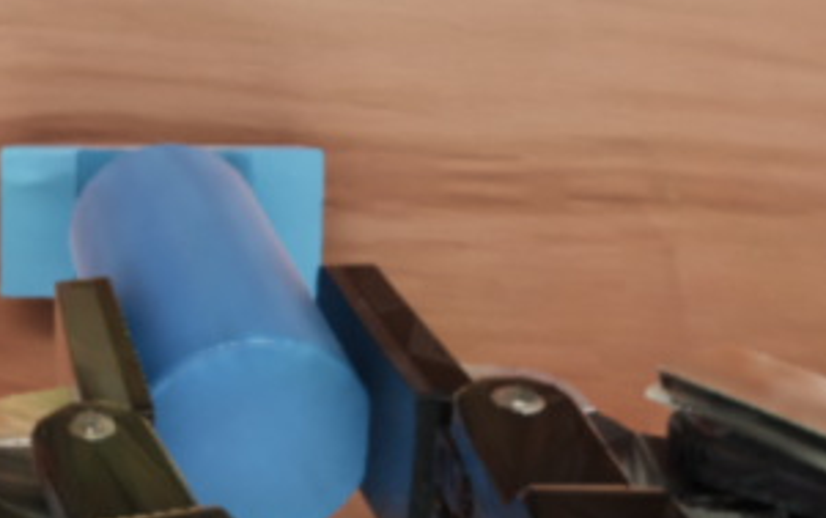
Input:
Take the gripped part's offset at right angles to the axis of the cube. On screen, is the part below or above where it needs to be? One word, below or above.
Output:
above
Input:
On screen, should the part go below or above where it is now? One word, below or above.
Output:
below
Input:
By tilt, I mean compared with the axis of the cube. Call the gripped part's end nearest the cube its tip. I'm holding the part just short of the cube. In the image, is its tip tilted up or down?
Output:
Up
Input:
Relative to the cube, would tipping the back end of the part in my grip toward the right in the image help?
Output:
No
